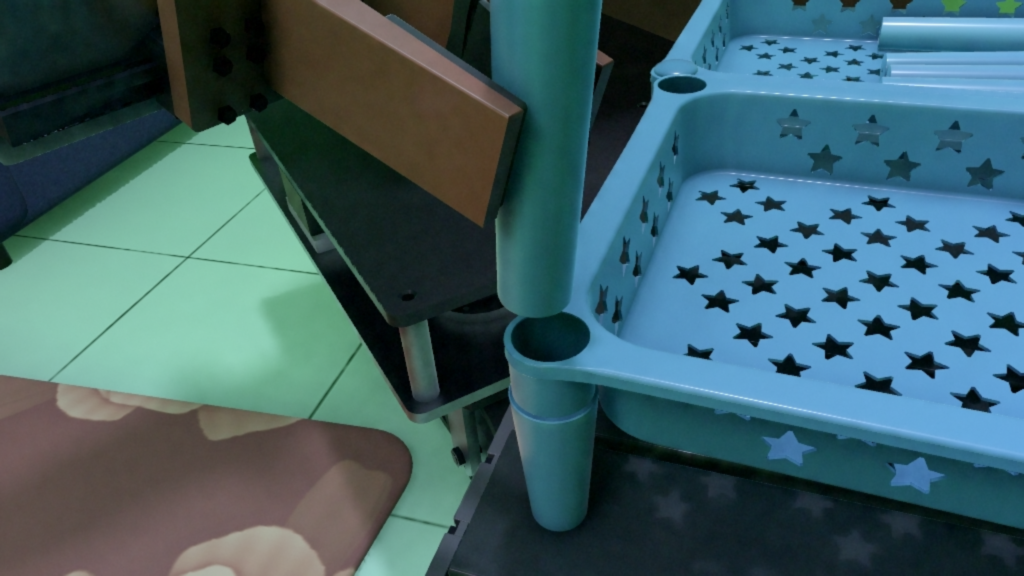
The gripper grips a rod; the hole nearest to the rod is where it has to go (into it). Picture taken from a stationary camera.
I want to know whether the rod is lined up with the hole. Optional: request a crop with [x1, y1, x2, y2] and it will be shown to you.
[280, 0, 720, 440]
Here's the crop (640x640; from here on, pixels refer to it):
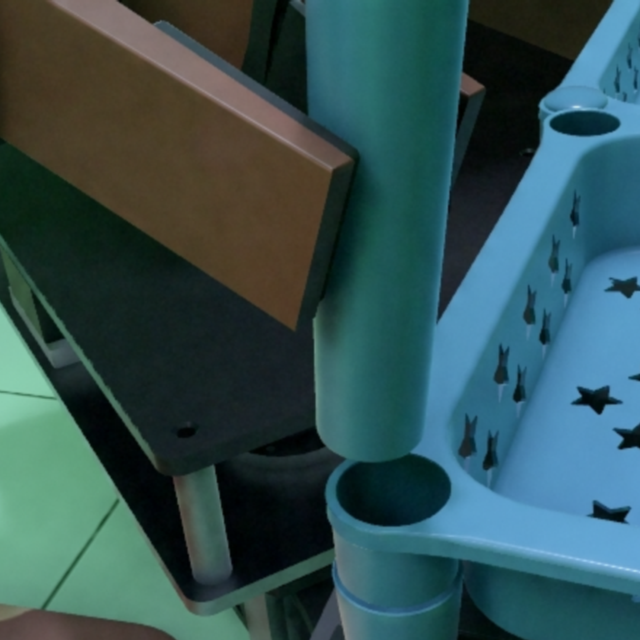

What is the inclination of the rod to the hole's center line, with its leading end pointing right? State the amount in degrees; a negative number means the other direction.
-5

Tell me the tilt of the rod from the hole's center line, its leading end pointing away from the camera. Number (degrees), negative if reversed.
4

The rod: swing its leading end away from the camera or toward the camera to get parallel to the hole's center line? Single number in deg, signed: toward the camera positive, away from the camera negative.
4

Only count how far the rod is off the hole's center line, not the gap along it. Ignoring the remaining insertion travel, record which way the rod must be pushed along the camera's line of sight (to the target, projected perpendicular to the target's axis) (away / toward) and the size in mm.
Away, 0.7 mm

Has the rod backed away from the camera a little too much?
No

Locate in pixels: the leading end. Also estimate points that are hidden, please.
[370, 430]

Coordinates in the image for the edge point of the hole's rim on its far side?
[390, 451]

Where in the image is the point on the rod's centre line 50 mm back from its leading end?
[381, 143]

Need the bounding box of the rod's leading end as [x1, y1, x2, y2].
[316, 396, 424, 467]

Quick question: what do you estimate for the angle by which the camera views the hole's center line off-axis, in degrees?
50°

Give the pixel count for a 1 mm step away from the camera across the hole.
3.8

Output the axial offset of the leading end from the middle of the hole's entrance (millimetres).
12.8 mm

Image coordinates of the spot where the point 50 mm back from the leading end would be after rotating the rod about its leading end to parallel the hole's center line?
[350, 134]

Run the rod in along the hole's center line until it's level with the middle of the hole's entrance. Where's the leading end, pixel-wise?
[374, 490]

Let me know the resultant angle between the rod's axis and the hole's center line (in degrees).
6°
